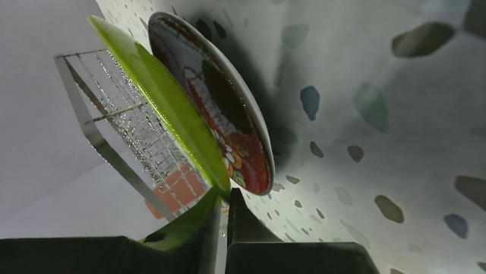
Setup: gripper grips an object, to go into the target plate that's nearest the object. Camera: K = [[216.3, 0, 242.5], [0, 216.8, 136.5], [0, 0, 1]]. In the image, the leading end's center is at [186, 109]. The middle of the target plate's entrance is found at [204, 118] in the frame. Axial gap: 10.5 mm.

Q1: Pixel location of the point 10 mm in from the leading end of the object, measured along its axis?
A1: [175, 117]
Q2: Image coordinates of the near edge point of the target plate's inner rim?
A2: [240, 102]
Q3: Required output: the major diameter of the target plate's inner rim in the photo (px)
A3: 204
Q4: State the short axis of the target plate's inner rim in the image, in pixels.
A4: 56
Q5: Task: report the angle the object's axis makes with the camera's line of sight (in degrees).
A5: 83
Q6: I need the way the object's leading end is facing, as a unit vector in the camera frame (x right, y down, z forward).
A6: [0.77, -0.58, 0.26]
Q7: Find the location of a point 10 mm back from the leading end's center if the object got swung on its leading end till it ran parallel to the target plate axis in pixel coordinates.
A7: [175, 116]
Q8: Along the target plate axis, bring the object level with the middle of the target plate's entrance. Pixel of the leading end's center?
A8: [198, 103]
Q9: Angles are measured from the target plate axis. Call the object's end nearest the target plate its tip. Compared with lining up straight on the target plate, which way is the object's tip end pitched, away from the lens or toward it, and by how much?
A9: Toward the lens, 5°
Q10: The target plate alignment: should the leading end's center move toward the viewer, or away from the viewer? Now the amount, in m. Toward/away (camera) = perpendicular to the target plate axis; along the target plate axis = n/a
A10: Can't tell exactly from this view: probably between 0.0060 m away and 0.0200 m away. A closer look or another angle would help.
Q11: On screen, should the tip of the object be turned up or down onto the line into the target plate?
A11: down
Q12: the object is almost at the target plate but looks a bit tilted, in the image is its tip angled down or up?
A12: its tip is angled up.
